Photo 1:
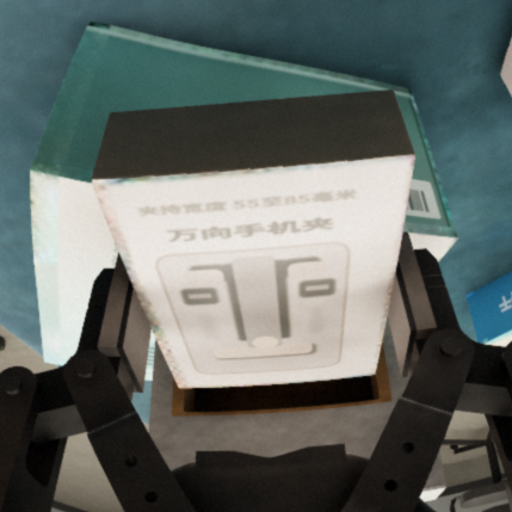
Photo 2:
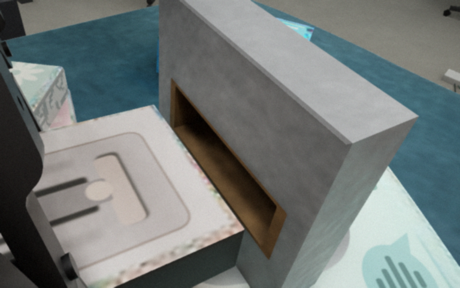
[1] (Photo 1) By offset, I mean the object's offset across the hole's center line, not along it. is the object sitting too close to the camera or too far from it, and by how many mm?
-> too far from the camera, 5.0 mm
